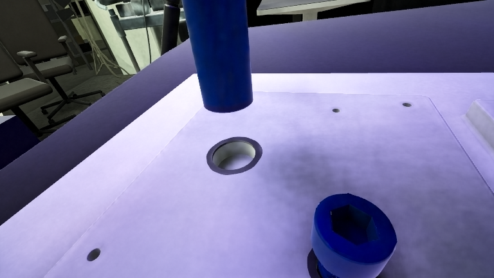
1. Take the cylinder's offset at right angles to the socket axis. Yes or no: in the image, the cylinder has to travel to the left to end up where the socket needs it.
Yes
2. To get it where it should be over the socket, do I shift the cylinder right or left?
left
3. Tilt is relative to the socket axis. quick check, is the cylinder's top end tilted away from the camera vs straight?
yes
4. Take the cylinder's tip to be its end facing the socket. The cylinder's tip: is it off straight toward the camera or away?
Toward, by 5°.
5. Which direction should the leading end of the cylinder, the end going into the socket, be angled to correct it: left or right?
right
